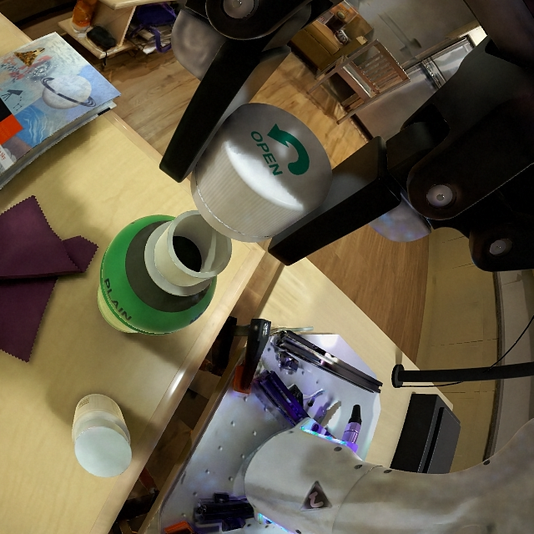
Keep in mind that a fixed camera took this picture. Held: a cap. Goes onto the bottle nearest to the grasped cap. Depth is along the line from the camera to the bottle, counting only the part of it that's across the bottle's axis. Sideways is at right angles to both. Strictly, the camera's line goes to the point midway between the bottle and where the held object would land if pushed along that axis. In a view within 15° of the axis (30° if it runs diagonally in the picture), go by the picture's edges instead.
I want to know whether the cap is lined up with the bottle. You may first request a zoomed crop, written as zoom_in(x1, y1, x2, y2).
zoom_in(140, 90, 350, 300)
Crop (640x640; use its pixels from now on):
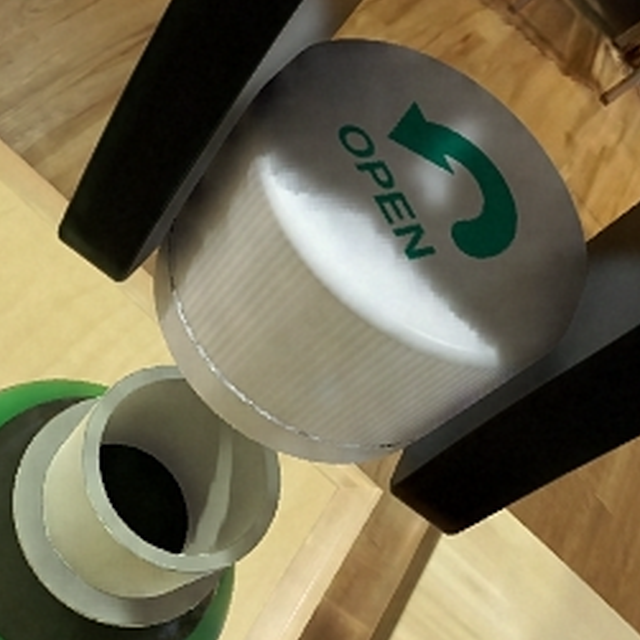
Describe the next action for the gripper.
Swing the cap's rear end 4.3° toward the bottom of the picture and 3.3° away from the viewer, pivoting on its leading end. Shift the cap 0.0048 m toward the bottom of the picture and 0.0057 m toward the viewer. Then guide it straight on.
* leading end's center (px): (314, 306)
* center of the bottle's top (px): (187, 464)
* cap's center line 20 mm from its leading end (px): (438, 185)
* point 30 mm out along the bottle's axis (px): (327, 364)
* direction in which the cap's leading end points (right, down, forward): [-0.52, 0.23, 0.82]
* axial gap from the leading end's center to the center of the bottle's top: 0.0269 m
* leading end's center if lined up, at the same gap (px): (308, 377)
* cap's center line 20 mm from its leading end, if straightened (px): (459, 196)
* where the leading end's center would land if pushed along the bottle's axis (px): (194, 406)
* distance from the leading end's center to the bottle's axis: 0.0074 m
